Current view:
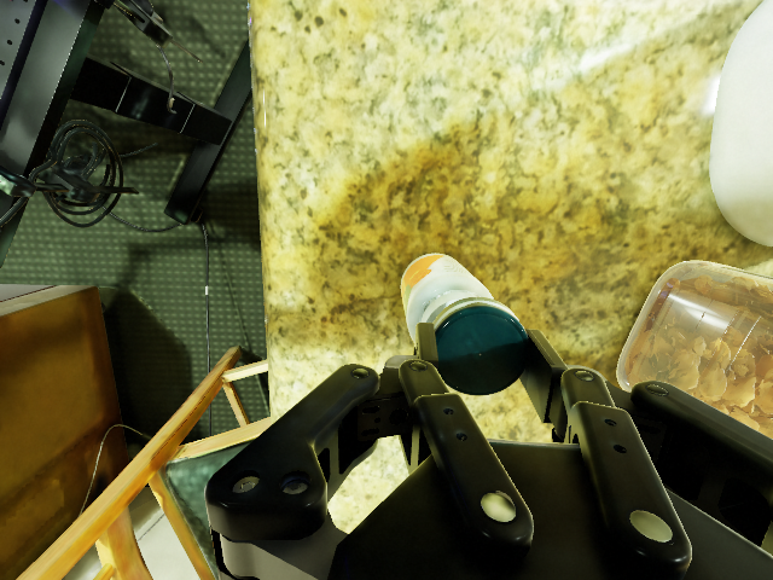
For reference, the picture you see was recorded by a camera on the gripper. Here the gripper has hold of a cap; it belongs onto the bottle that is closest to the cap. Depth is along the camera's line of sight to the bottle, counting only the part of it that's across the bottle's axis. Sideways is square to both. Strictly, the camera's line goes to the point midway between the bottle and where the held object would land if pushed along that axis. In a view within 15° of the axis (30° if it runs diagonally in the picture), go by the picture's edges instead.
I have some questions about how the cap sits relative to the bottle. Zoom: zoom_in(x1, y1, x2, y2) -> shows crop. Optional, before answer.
zoom_in(380, 240, 540, 400)
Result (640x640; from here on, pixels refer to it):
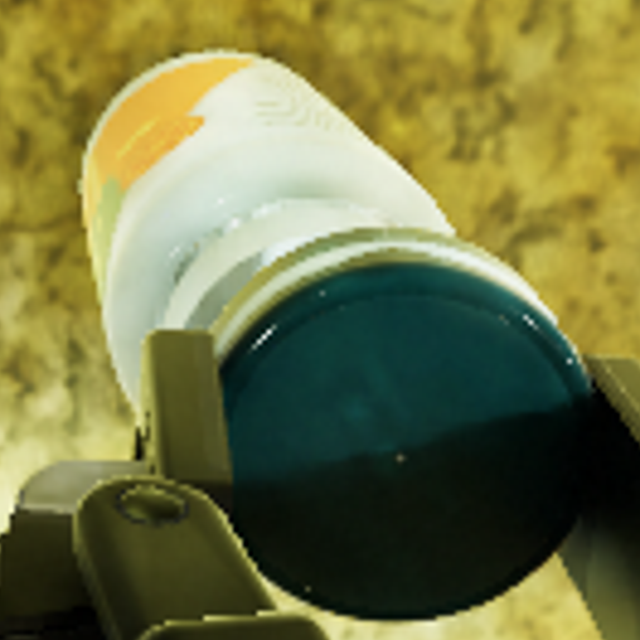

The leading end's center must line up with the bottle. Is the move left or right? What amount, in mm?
4.5 mm left

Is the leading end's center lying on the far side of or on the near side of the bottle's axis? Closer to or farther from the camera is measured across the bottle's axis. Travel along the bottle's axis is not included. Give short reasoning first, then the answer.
Leading end at [378, 398], bottle at [325, 383]
Gap along the axis ≈ 18.1 mm
Pushed straight on, it lands at [345, 341]
Its miss has a component of 27.9 px to the near side
Scale that way ≈ 7.6 px/mm
Offset = 27.9 / 7.6 = 3.7 mm
Final answer: near side

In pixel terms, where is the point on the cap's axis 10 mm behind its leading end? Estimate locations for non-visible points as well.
[393, 438]

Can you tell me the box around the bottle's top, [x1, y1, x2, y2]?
[171, 236, 479, 523]

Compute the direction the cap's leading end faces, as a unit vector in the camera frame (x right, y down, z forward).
[0.08, -0.29, 0.95]

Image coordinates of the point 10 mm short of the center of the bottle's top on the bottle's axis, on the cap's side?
[342, 415]

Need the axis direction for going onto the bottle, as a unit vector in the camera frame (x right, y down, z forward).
[0.00, -0.26, 0.97]
